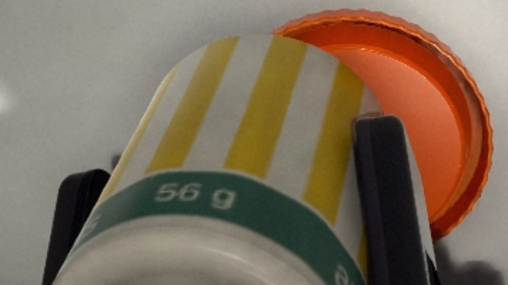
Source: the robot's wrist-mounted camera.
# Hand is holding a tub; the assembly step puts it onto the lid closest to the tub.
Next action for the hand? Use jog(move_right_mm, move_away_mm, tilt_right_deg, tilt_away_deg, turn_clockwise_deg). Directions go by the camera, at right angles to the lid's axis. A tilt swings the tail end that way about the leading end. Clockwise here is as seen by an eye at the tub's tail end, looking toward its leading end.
jog(14.9, -1.8, 2, 1, 0)
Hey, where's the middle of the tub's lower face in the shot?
(265, 153)
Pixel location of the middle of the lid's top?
(348, 151)
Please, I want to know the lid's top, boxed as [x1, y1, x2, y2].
[237, 45, 466, 247]
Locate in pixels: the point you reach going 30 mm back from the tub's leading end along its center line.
(232, 251)
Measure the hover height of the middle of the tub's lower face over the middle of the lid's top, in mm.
2.4 mm
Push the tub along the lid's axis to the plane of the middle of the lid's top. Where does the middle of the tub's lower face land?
(267, 146)
